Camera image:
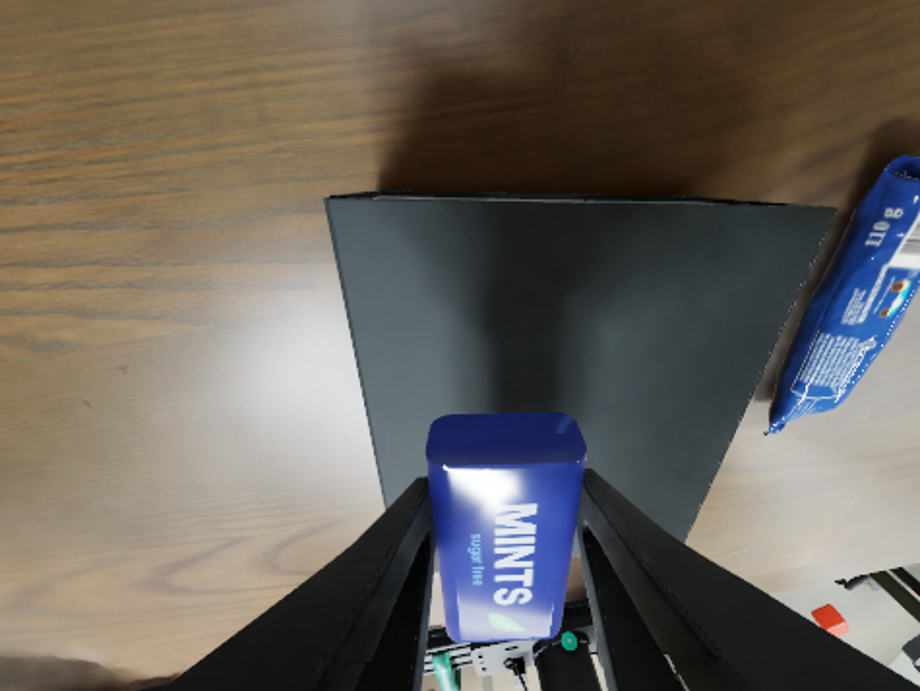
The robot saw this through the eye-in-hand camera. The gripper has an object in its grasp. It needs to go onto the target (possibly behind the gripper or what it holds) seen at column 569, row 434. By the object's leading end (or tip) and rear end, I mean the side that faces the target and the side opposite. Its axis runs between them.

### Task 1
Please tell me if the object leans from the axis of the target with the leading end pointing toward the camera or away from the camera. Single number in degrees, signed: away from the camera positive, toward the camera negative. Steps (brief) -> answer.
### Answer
Leading end at (501, 507)
20 mm back along its center line: (505, 564)
If it were straight, that would be at (511, 565)
The difference has a component of 2.8 px toward the camera
At about 2.11 px/mm, that's 2.8 / 2.11 = 1.3 mm
Its rear end leans asin(1.3 / 20) = 4° that way, so its leading end points away from the camera
Final answer: 4
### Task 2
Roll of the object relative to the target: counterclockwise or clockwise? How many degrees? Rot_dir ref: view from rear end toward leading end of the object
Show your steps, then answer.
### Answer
Across its leading end, its midline runs from (448, 509) to (554, 505)
Matched to the target, that would run from (448, 508) to (554, 506)
So it's rolled about 1° counterclockwise
Final answer: counterclockwise, 1 deg
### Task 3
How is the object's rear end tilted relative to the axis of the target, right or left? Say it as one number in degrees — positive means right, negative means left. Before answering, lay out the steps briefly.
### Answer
Leading end at (501, 507)
20 mm back along its center line: (505, 564)
If it were straight, that would be at (511, 565)
The difference has a component of 4.7 px left
At about 3.5 px/mm, that's 4.7 / 3.5 = 1.3 mm
Its rear end leans asin(1.3 / 20) = 4° that way, so its leading end points right
Final answer: -4
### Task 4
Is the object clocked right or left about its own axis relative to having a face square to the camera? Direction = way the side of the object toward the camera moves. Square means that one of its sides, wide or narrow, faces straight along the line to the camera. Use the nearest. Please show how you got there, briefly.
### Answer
Across its leading end, its midline runs from (448, 509) to (554, 505)
Square to the camera, that would run from (448, 511) to (554, 503)
So it's rolled about 3° right
Final answer: right
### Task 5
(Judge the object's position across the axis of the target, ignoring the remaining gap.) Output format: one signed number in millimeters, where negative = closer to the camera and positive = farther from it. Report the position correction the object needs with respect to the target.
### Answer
22.7
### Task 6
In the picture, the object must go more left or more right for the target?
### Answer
More right
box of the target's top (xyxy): [320, 195, 843, 577]
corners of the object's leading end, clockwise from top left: (440, 413), (564, 410), (547, 576), (454, 580)
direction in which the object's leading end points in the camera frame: [-0.04, -0.45, 0.89]
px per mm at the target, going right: 2.1
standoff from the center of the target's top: 47.3 mm
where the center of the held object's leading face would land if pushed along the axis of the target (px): (487, 421)
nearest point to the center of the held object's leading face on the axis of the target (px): (609, 517)
